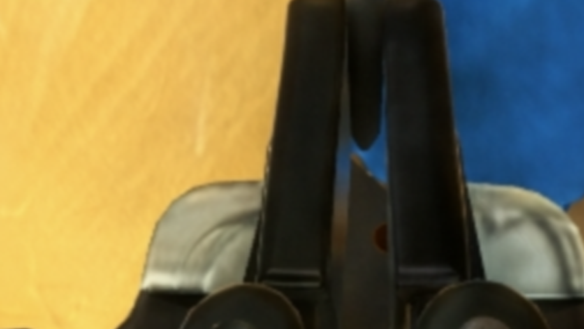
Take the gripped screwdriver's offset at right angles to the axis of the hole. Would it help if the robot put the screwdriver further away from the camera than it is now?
Yes

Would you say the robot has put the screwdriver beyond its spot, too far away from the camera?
No

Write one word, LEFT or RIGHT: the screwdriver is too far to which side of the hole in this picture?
LEFT

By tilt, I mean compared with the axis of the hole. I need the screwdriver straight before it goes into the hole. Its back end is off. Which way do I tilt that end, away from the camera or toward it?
Away from the camera.

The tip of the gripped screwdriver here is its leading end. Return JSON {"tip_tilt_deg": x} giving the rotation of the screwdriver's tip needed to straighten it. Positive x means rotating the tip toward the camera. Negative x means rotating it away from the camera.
{"tip_tilt_deg": 8}

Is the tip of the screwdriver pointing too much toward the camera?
No
